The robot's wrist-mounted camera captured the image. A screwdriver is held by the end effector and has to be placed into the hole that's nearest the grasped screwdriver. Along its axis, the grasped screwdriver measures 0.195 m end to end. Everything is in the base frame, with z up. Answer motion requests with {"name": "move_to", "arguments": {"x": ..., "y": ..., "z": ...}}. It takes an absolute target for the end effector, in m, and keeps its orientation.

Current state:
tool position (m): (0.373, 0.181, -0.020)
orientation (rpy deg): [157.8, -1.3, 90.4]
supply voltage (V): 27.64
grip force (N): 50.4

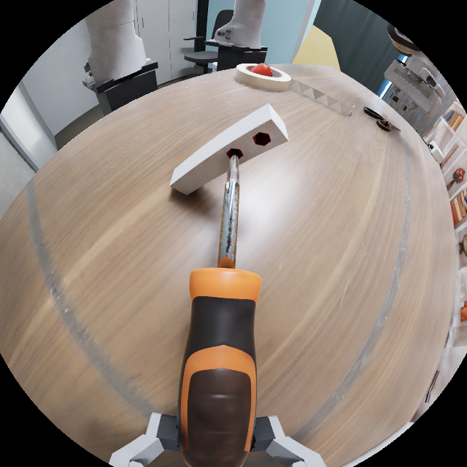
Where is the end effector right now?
(0.373, 0.181, -0.020)
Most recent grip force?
50.4 N
